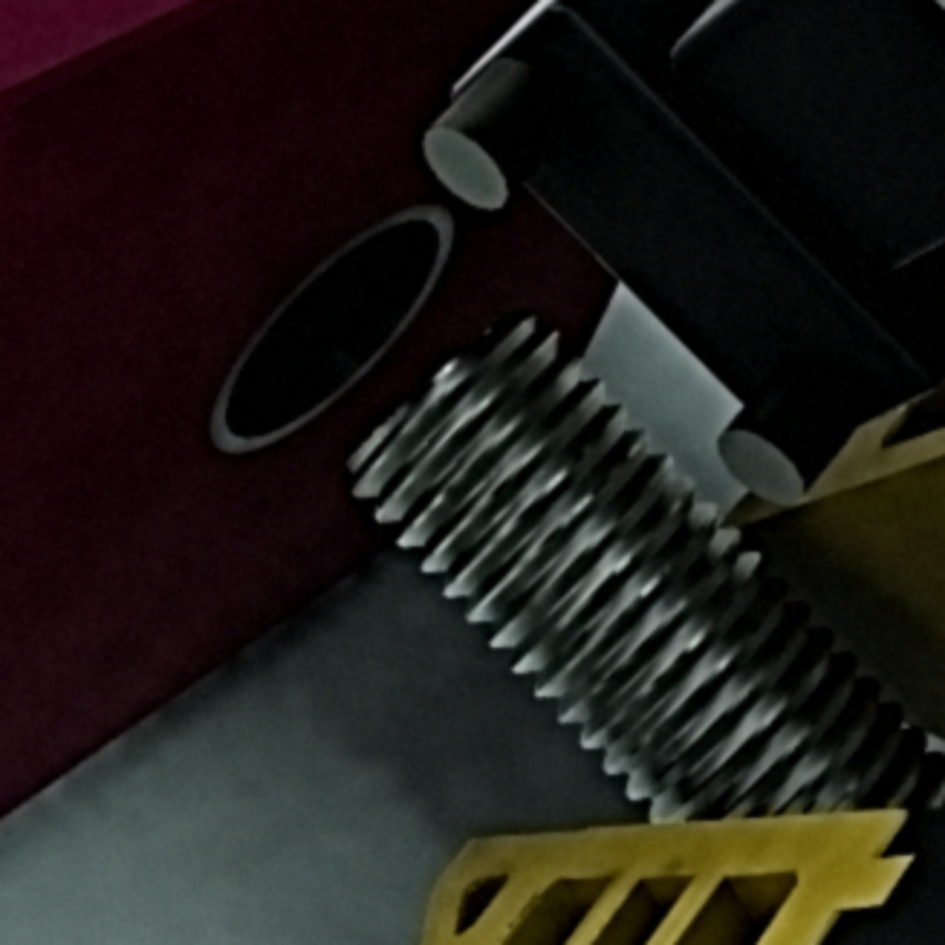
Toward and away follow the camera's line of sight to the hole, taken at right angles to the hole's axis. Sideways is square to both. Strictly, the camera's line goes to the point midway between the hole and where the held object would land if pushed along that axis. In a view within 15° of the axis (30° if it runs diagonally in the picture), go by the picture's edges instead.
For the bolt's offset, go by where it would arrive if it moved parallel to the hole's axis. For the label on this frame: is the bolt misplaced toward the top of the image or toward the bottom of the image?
Top
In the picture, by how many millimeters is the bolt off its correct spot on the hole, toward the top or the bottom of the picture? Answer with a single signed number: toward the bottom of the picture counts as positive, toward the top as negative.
-2 mm
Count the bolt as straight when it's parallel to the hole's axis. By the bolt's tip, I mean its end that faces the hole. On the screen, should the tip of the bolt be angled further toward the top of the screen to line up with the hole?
No
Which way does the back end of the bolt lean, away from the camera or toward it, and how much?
Away from the camera, 14.3 degrees.
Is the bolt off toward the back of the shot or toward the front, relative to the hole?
Toward the front
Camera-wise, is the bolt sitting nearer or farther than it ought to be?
nearer
